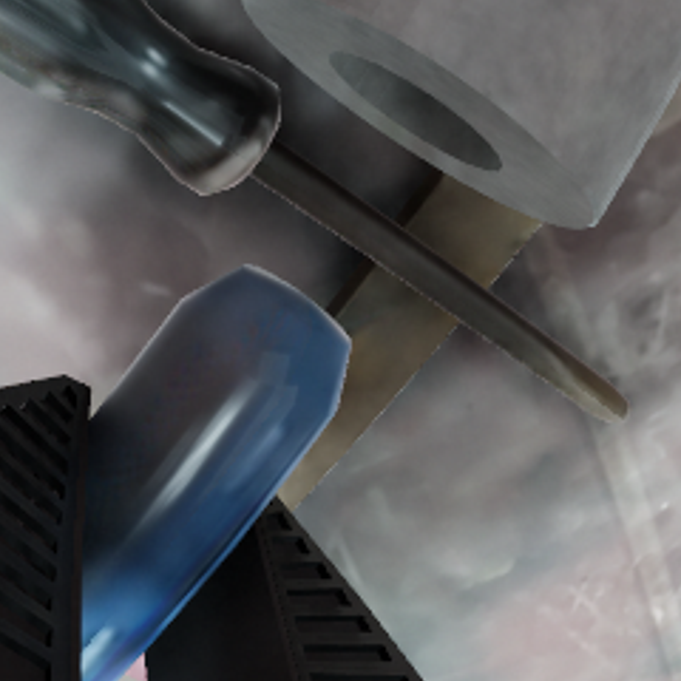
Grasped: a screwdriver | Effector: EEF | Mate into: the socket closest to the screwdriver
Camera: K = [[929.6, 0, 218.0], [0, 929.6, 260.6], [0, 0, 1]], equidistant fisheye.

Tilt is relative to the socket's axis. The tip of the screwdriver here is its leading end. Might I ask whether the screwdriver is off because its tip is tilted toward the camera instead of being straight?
Yes
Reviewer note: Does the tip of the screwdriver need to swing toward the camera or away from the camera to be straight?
The tip needs to swing 8.6° away from the camera.
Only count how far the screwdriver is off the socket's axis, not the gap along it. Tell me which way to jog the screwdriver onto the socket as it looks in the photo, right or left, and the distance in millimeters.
Left, 1.1 millimeters
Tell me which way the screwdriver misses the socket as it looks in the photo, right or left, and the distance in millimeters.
Right, 1.1 millimeters
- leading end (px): (305, 294)
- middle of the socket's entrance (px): (414, 112)
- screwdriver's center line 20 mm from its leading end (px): (208, 422)
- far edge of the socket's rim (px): (404, 128)
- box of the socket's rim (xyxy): [329, 51, 501, 171]
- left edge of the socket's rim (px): (327, 56)
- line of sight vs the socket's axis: 78.2°
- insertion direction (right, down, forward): [0.56, -0.83, -0.04]
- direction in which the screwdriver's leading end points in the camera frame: [0.58, -0.79, -0.20]
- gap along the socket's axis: 0.0260 m
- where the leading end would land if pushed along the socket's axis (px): (425, 113)
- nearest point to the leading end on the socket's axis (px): (297, 289)
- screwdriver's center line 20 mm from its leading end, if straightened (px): (211, 432)
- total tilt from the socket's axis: 9.2°
